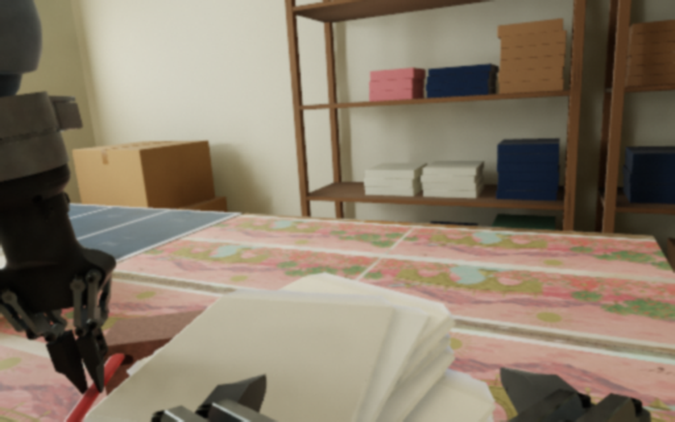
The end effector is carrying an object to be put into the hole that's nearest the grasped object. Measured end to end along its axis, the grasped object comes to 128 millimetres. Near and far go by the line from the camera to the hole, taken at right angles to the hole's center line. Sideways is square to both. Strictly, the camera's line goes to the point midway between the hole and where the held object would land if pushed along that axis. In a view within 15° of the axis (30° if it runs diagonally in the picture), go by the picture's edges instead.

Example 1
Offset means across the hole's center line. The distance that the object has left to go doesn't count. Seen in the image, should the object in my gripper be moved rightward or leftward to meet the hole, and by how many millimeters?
Rightward, 6.7 mm

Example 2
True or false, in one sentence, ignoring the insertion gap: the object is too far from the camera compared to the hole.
False, it is not too far from the camera.

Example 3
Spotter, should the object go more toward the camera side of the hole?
No

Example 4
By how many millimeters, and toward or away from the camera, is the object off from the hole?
9.9 mm toward the camera.
